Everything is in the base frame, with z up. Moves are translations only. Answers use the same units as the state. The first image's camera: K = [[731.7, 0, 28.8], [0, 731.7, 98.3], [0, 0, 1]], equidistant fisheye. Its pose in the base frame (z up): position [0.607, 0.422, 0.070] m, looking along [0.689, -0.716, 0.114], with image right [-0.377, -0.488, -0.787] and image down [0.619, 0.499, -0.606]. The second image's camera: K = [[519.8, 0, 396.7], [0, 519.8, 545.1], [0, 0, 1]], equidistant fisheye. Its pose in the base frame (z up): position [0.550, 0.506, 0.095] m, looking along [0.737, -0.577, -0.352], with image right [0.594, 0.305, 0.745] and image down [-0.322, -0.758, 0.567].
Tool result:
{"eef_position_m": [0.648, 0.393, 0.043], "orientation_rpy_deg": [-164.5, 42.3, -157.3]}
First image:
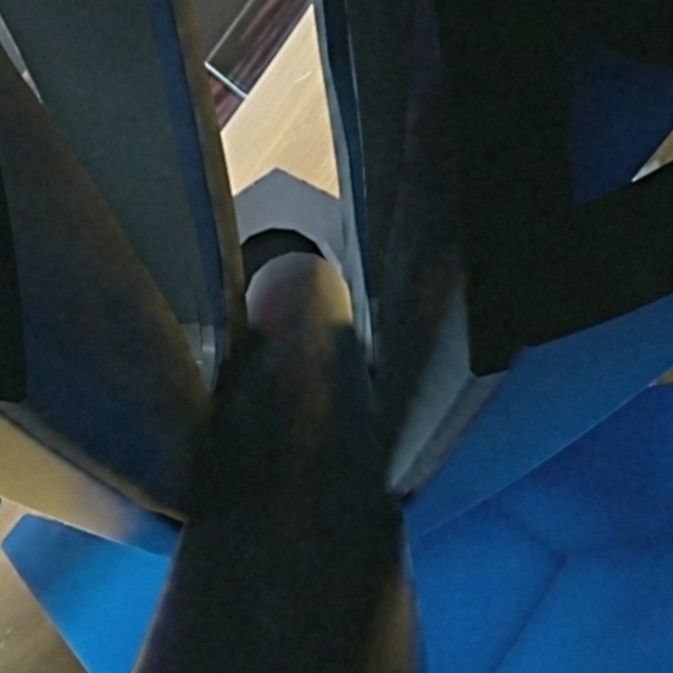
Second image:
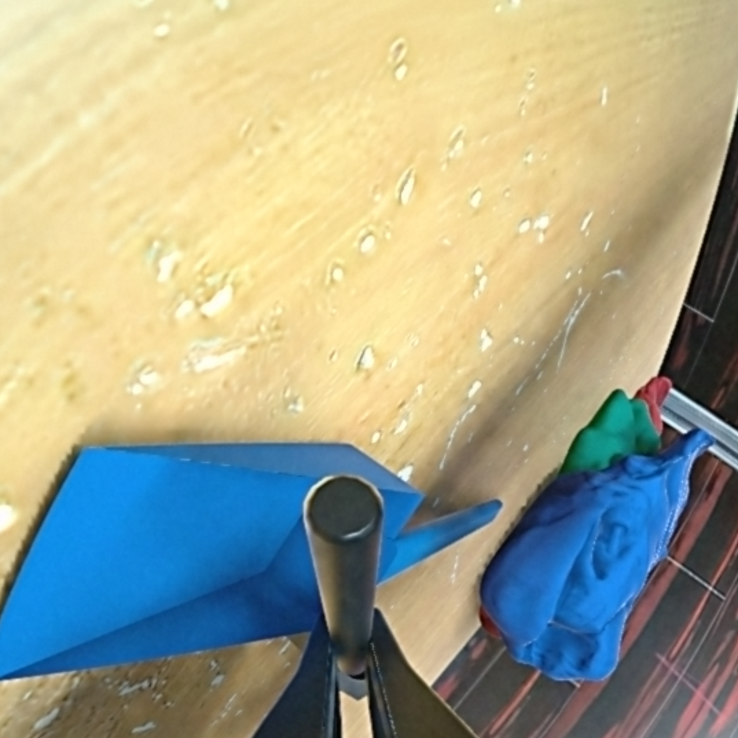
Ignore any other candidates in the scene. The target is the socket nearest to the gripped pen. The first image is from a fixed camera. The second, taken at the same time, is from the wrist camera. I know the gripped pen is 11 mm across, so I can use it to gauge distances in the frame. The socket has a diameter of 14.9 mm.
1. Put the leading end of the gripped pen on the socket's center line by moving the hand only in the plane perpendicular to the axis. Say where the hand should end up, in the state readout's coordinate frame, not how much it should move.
[0.648, 0.393, 0.044]

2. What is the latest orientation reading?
[-164.5, 42.3, -157.3]

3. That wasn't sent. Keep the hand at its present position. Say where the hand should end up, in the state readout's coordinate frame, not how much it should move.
[0.648, 0.393, 0.043]
